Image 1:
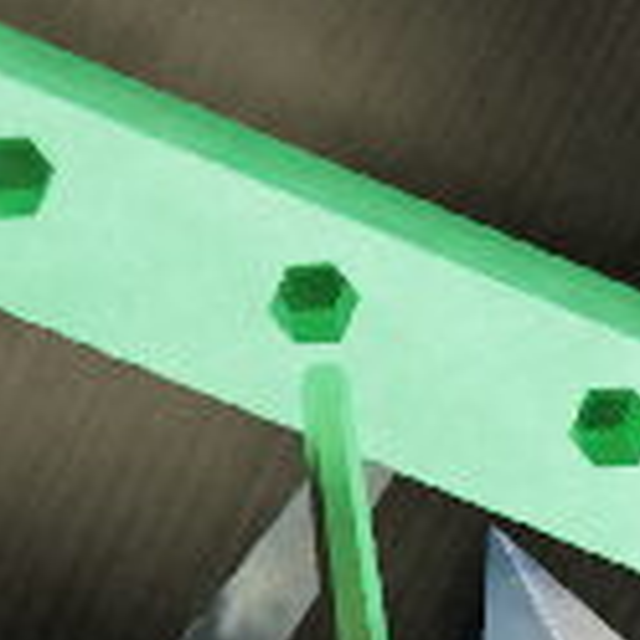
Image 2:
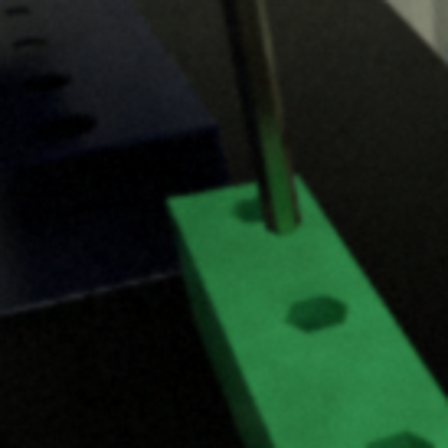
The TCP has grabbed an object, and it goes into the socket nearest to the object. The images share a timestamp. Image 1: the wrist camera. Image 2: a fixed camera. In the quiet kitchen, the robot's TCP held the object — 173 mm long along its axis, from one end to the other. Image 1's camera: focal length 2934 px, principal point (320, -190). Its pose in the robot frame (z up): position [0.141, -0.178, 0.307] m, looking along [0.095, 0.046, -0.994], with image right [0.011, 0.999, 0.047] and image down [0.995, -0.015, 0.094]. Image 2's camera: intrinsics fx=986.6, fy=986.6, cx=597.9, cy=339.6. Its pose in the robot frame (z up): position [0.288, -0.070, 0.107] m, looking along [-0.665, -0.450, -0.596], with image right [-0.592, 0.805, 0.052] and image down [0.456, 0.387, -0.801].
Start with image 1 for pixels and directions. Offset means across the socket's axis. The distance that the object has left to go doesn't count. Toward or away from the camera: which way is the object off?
Away from the camera
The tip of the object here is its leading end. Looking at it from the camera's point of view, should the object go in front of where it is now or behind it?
front
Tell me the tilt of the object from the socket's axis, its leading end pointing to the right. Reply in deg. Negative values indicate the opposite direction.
-1
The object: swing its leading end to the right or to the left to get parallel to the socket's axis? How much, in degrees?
1° right
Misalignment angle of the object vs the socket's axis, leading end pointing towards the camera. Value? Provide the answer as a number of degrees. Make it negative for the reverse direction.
-2
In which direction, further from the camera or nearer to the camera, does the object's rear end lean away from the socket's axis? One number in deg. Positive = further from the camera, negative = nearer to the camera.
-2
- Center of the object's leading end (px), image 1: (324, 381)
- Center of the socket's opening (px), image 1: (314, 303)
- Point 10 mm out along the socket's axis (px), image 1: (318, 331)
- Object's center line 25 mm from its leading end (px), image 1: (340, 456)
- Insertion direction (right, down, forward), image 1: [-0.05, -0.09, 0.99]
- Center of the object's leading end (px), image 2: (283, 230)
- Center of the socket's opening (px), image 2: (317, 313)
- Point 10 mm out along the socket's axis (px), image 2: (308, 252)
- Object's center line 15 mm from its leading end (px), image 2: (270, 121)
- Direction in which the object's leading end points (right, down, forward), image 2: [-0.07, 0.81, 0.58]
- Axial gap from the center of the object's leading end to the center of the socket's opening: 1.51 cm
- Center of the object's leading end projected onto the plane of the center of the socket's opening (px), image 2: (298, 324)
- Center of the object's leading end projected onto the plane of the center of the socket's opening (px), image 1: (316, 337)
